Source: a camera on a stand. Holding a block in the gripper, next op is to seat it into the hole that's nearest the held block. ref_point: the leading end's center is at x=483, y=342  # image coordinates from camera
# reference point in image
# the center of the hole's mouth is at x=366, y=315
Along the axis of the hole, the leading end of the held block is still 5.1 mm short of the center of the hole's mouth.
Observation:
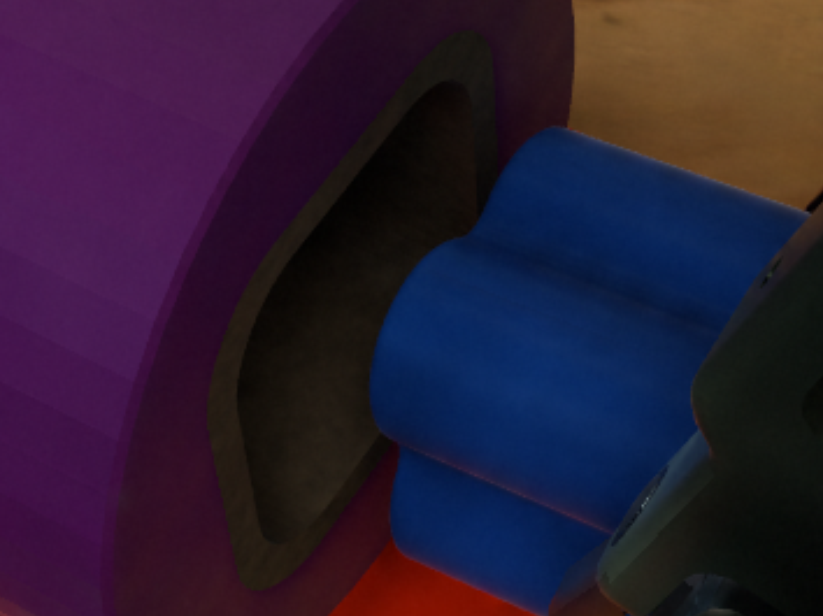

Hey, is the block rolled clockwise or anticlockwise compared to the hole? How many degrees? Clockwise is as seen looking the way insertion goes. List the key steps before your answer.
Across its leading end, its midline runs from x=377, y=470 to x=581, y=224
Matched to the hole, that would run from x=379, y=483 to x=580, y=212
So it's rolled about 6° clockwise
So: Clockwise, 6°
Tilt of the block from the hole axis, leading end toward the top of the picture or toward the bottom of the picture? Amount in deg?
Down, 3°
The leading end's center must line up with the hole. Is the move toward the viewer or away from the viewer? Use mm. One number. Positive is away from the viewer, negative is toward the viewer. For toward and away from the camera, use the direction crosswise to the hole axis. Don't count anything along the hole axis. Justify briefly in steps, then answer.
Leading end at x=483, y=342, hole at x=366, y=315
Gap along the axis ≈ 5.1 mm
Pushed straight in, it lands at x=437, y=320
Its miss has a component of 65.7 px away from the viewer
Scale that way ≈ 3.88 px/mm
Offset = 65.7 / 3.88 = 16.9 mm
So: -16.9
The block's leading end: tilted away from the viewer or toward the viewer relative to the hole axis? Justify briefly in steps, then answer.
If it were straight, the block would be seen about 71° from end-on
It's seen about 65° from end-on
Its back end leans 71 - 65 = 6° toward the viewer, so its leading end points away from the viewer
So: Away
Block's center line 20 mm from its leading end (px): x=672, y=417
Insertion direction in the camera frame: [-0.86, -0.39, 0.34]
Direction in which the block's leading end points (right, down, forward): [-0.84, -0.32, 0.44]
